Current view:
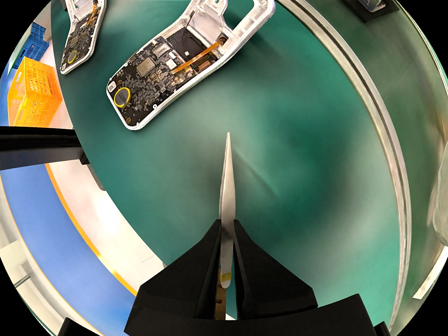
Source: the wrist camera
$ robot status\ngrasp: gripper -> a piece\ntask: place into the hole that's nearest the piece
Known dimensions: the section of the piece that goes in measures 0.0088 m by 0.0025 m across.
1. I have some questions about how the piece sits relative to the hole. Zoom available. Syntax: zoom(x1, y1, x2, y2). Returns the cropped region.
zoom(170, 236, 270, 336)
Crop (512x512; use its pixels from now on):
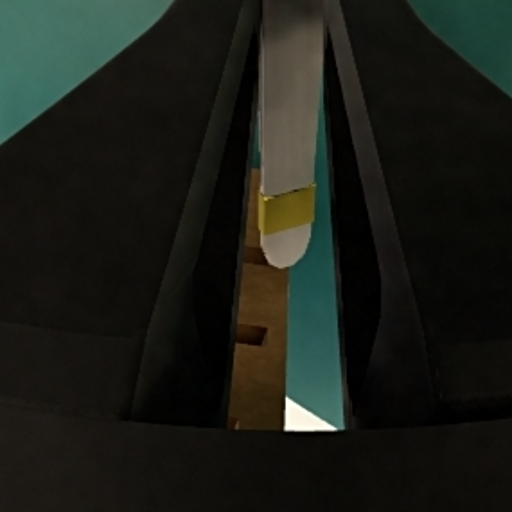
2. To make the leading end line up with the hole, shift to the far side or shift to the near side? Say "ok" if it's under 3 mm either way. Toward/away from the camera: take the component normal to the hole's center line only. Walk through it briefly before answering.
Leading end at (285, 262), hole at (235, 332)
Gap along the axis ≈ 16.8 mm
Pushed straight in, it lands at (265, 318)
Its miss has a component of 22.3 px to the far side
Scale that way ≈ 4.03 px/mm
Offset = 22.3 / 4.03 = 5.5 mm
Final answer: Near side
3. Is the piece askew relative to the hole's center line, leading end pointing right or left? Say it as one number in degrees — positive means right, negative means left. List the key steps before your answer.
Leading end at (285, 262)
50 mm back along its center line: (287, 31)
If it were straight, that would be at (359, 33)
The difference has a component of 69.6 px left
At about 7.16 px/mm, that's 69.6 / 7.16 = 9.7 mm
Its back end leans asin(9.7 / 50) = 11° that way, so its leading end points right
Final answer: 11
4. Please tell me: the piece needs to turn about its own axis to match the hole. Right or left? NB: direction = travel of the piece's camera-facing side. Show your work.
Across its leading end, its midline runs from (270, 267) to (300, 257)
Matched to the hole, that would run from (268, 262) to (301, 262)
So it's rolled about 25° right
Final answer: Left
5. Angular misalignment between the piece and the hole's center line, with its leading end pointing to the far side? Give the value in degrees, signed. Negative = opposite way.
4
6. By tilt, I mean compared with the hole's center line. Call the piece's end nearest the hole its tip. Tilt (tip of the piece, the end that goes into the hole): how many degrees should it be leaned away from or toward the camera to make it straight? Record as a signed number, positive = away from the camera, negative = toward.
-4°
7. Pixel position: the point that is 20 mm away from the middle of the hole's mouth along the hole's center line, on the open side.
(257, 265)
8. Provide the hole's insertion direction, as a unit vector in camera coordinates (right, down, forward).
[-0.20, 0.97, 0.12]
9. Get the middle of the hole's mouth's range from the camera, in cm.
16.4 cm
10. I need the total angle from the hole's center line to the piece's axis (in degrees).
12
